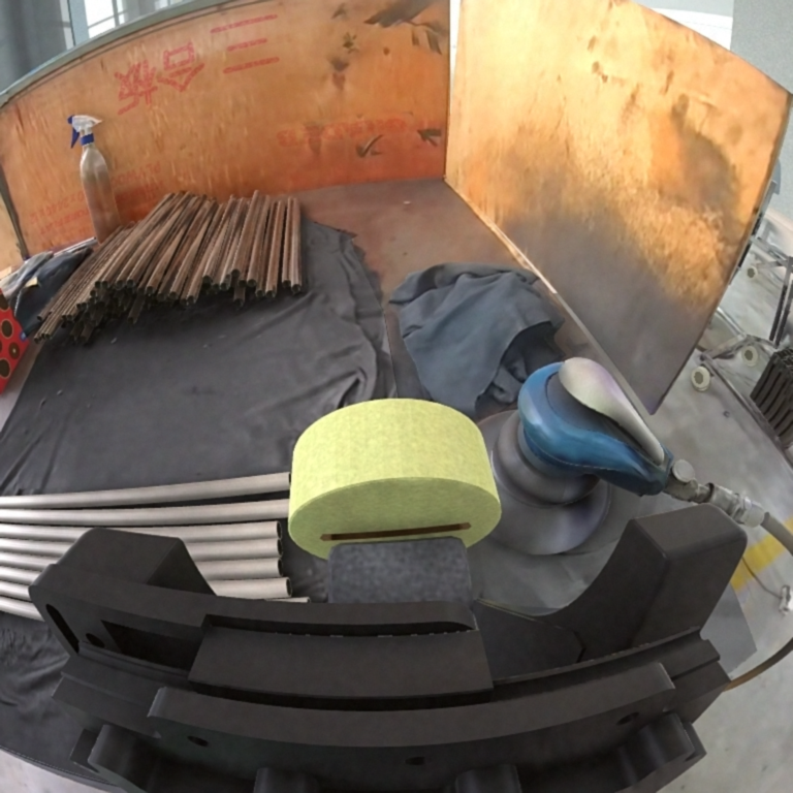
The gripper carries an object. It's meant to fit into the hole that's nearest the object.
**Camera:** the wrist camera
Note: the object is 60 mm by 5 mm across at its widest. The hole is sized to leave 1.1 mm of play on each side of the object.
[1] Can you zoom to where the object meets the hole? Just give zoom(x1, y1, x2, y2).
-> zoom(260, 450, 530, 720)
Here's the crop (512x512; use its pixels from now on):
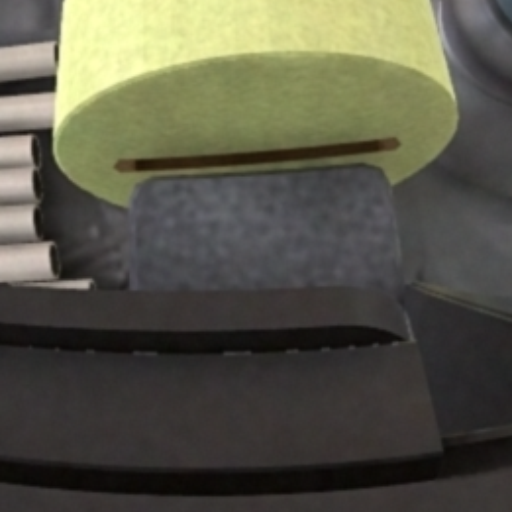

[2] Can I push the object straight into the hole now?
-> No. Tilt the object's back end 5 degrees closer to the camera, pivoting on its leading end. Move the object 6.2 mm farther from the camera. Then push it straight in.
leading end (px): [258, 170]
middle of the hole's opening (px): [258, 157]
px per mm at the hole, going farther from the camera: 1.6
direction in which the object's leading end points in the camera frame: [-0.07, -0.79, 0.61]
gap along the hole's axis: 5.9 mm
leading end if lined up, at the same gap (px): [260, 180]
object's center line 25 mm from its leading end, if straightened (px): [268, 274]
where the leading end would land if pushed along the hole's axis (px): [256, 147]
